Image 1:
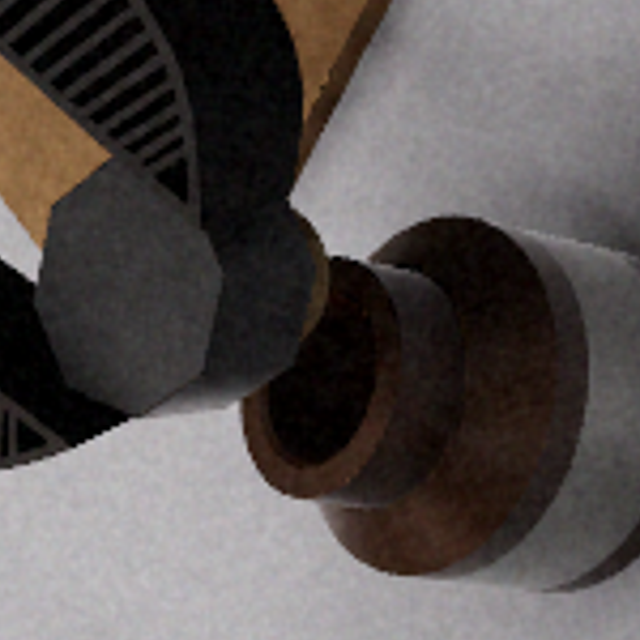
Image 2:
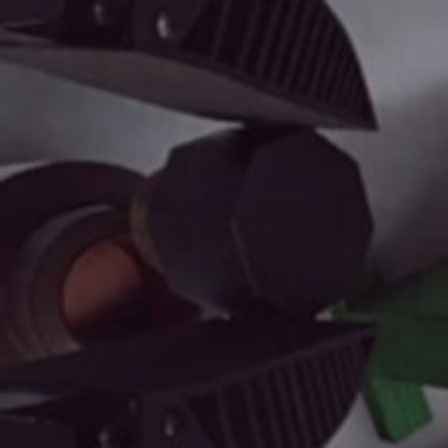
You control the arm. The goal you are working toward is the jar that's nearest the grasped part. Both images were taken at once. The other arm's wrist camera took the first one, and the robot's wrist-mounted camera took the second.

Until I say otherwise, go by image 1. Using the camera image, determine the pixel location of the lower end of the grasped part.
(271, 278)
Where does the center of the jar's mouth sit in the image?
(315, 378)
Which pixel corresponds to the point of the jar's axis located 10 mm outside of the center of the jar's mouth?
(259, 368)
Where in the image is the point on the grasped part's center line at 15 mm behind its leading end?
(197, 283)
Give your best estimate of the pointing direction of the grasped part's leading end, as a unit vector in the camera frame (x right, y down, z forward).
[0.73, -0.17, 0.66]
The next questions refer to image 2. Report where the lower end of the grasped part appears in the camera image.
(178, 220)
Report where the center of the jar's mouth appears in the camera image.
(135, 297)
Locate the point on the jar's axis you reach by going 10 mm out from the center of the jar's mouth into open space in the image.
(159, 300)
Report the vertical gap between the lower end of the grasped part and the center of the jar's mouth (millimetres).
17.1 mm
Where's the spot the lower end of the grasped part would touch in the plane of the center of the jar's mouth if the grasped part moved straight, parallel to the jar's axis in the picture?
(135, 220)
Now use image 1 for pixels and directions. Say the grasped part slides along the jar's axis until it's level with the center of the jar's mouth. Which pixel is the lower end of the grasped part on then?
(370, 298)
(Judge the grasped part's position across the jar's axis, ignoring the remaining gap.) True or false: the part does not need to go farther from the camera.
False
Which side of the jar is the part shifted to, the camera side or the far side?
The camera side, 7.8 mm.
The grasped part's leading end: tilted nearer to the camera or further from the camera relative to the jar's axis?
Further
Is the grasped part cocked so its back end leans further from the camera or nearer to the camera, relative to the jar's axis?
Nearer
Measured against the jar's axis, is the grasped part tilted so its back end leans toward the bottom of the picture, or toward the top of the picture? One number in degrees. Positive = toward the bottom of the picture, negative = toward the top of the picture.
9.8
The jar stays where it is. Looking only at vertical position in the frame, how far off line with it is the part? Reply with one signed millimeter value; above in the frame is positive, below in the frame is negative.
+12.0 mm
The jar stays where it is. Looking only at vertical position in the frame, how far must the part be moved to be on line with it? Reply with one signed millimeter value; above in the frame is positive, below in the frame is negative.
-12.0 mm
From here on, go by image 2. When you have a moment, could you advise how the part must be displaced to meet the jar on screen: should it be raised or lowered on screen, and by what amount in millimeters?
Lowered, 14.3 mm
